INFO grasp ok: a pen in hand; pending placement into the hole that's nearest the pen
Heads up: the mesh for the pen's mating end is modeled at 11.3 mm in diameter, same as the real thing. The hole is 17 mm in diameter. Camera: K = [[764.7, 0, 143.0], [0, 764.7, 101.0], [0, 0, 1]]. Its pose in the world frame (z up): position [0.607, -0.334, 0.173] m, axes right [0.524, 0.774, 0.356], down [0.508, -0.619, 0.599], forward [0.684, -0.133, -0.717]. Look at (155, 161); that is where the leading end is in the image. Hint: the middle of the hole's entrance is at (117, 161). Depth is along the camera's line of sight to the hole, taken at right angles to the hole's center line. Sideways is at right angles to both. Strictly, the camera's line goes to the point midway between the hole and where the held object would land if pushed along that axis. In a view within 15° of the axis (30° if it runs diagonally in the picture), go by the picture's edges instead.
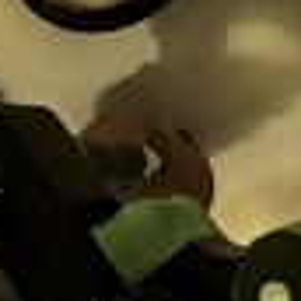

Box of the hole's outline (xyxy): [89, 131, 146, 192]

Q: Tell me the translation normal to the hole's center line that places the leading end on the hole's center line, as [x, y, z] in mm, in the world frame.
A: [-2.7, -9.3, -7.9]
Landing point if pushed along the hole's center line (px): (159, 164)

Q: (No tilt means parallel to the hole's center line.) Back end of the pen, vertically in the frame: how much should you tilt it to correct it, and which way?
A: 11°, up

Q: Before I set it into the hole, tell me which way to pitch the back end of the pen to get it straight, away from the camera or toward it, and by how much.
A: Away from the camera by 6°

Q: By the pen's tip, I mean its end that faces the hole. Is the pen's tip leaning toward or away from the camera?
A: It's leaning away from the camera.

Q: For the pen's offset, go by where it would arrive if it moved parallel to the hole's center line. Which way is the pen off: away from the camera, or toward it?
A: toward

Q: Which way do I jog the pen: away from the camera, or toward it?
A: away

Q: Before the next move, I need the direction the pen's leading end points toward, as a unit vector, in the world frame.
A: [0.86, 0.13, -0.48]

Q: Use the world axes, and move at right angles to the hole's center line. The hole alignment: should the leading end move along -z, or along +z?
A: -z
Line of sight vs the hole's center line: 28°
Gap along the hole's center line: 3 mm

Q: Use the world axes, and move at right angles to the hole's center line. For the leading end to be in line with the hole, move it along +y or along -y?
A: -y
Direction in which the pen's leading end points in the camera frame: [0.38, 0.07, 0.92]
